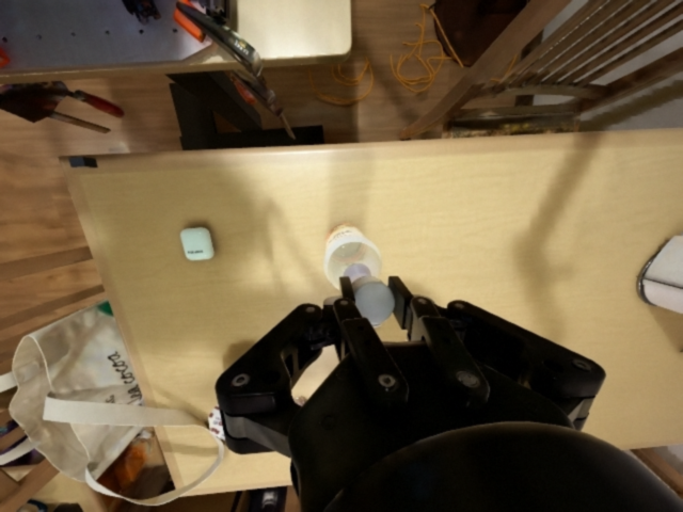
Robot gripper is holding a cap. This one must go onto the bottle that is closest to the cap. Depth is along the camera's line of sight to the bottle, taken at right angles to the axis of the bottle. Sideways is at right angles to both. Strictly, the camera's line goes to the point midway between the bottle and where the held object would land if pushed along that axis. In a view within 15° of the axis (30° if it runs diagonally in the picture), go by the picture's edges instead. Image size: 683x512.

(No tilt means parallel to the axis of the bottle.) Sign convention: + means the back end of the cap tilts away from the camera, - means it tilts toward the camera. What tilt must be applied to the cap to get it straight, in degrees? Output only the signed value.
+13
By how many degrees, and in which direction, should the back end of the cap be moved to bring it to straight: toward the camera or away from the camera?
13°, away from the camera
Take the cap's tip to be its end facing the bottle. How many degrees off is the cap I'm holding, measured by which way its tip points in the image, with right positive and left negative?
-5°
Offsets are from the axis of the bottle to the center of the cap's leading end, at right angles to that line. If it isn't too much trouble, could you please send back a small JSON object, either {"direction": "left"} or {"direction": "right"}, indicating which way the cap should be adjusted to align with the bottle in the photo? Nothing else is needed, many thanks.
{"direction": "left"}
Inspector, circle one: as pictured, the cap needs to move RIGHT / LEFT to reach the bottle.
Left
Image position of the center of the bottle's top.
[360, 286]
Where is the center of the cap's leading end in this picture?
[367, 295]
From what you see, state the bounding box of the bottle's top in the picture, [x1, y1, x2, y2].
[346, 272, 374, 299]
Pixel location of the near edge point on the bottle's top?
[355, 273]
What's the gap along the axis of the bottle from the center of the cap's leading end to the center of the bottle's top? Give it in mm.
22.2 mm
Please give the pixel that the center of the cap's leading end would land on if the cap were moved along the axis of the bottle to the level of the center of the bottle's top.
[362, 284]
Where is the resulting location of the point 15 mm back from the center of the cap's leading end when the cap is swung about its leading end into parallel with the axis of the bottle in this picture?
[370, 304]
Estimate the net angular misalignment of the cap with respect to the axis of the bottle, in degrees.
14
